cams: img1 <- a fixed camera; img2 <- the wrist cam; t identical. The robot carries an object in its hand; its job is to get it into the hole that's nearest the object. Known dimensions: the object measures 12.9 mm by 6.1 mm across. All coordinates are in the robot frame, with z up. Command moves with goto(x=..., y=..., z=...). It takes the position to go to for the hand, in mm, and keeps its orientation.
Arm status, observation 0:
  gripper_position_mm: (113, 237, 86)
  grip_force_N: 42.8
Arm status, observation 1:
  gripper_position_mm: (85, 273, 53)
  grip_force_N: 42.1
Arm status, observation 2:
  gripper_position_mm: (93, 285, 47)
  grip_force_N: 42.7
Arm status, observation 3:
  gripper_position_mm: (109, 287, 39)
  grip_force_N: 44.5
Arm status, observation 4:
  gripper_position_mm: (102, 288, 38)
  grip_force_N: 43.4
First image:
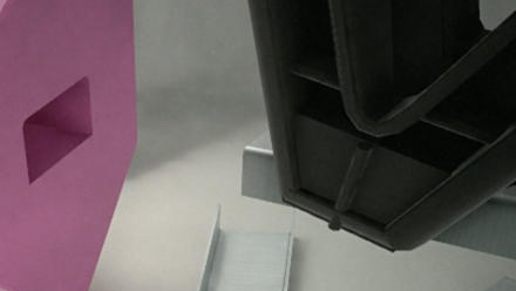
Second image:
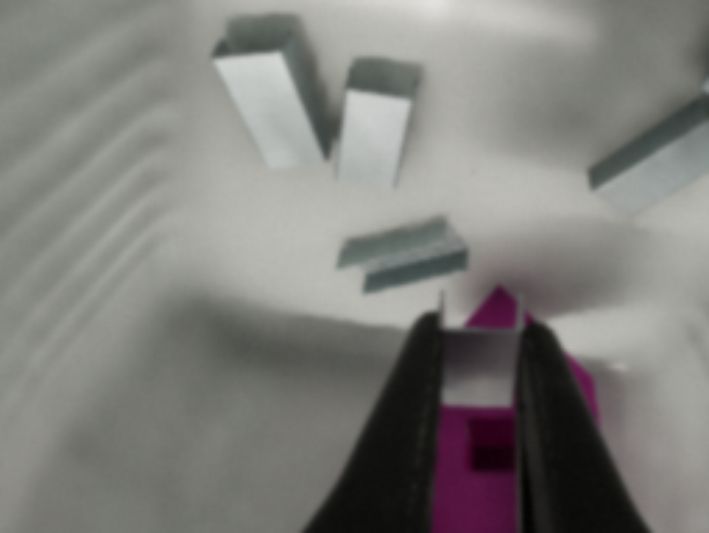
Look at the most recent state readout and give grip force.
43.4 N
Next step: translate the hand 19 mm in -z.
goto(x=102, y=288, z=19)
